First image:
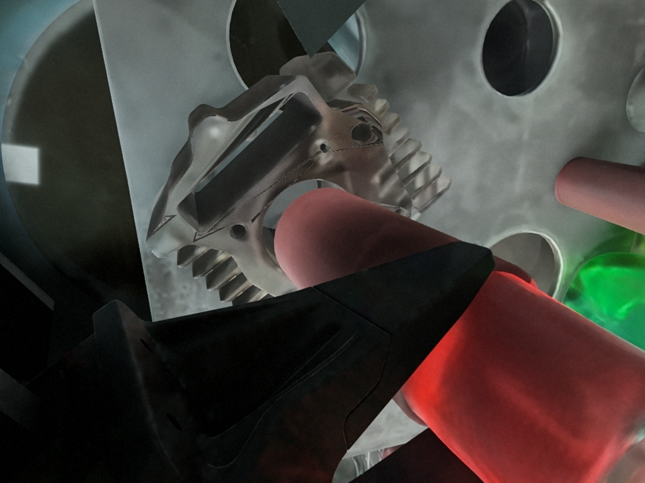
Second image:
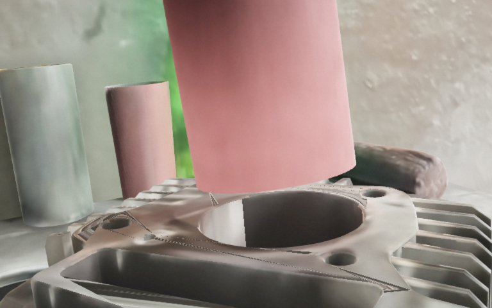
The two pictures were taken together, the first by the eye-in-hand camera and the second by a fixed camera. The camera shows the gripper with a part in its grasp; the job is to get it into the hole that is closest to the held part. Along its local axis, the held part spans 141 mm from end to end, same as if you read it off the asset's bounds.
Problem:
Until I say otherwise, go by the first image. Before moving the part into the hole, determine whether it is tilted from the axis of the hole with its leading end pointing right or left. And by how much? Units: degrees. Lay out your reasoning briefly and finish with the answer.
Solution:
Leading end at (323, 238)
50 mm back along its center line: (380, 280)
If it were straight, that would be at (367, 288)
The difference has a component of 13.3 px right
At about 2.71 px/mm, that's 13.3 / 2.71 = 4.9 mm
Its tail end leans asin(4.9 / 50) = 6° that way, so its leading end points left
=> left, 6°
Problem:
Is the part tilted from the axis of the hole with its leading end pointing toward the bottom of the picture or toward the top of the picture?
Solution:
down
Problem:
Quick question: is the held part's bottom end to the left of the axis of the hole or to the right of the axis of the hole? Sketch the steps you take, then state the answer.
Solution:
Leading end at (323, 238), hole at (313, 230)
Gap along the axis ≈ 12.4 mm
Pushed straight in, it lands at (315, 229)
Its miss has a component of 2.8 px right
Scale that way ≈ 2.04 px/mm
Offset = 2.8 / 2.04 = 1.4 mm
=> right
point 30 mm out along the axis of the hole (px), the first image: (333, 253)
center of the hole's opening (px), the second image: (280, 214)
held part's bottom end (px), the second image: (275, 172)
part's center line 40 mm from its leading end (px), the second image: (254, 33)
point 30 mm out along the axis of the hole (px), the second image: (273, 112)
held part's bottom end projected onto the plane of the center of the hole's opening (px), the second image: (278, 213)
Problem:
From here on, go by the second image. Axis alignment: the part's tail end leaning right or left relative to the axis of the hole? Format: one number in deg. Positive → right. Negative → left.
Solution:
-4
